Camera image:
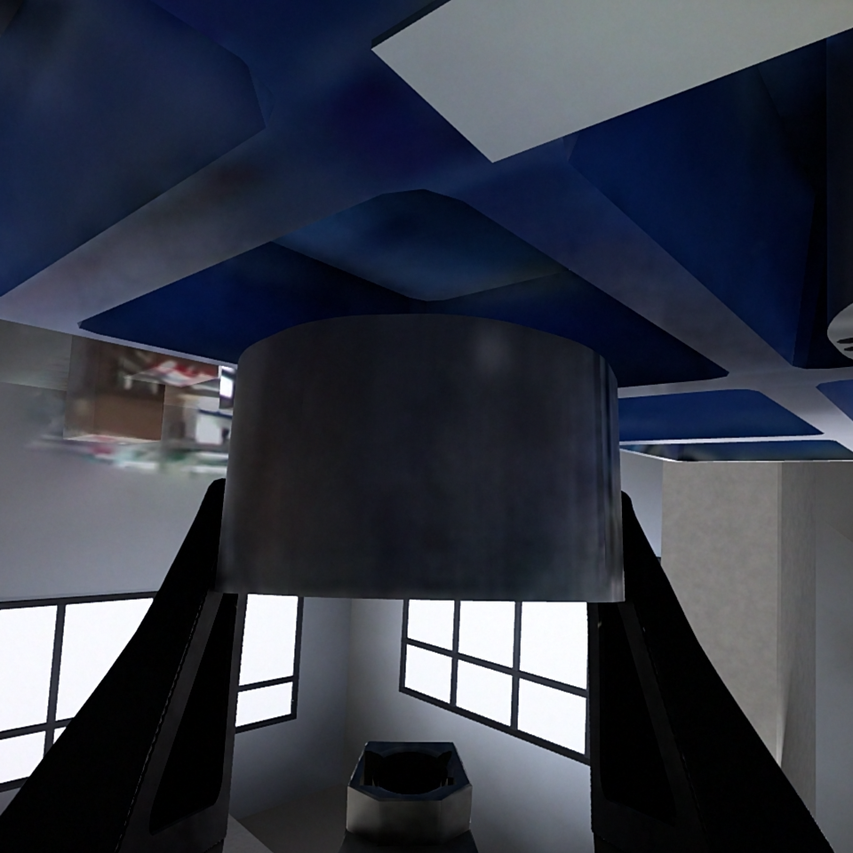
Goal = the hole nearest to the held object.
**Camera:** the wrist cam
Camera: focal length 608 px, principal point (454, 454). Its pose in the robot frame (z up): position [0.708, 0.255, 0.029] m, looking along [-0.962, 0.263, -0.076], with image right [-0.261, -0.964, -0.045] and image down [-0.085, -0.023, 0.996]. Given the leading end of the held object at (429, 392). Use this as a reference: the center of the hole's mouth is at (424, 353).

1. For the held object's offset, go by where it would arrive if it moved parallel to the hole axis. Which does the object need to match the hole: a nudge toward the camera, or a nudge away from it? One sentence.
It needs a nudge away from the camera.
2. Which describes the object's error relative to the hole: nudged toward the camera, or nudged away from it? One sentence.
It's nudged toward the camera.
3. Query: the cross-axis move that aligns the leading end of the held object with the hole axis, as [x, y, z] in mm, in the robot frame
[-7.2, 4.0, 0.0]
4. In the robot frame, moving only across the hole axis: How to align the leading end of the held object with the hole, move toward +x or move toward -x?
-x
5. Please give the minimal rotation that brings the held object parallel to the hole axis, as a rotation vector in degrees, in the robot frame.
[-3, -7, 0]
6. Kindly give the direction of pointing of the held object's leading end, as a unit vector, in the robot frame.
[-0.12, 0.05, -0.99]
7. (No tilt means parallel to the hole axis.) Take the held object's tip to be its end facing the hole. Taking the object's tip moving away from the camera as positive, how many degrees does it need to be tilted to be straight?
-8°
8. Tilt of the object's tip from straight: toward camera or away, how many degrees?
Away, 8°
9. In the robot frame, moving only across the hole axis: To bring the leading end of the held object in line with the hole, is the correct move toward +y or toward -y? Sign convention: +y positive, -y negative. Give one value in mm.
4.0
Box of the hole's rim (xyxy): [64, 174, 738, 405]
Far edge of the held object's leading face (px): (426, 435)
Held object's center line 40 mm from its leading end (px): (422, 591)
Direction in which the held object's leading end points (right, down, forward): [0.02, -0.98, 0.21]
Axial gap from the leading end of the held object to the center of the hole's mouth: 10.0 mm
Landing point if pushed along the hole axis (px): (431, 344)
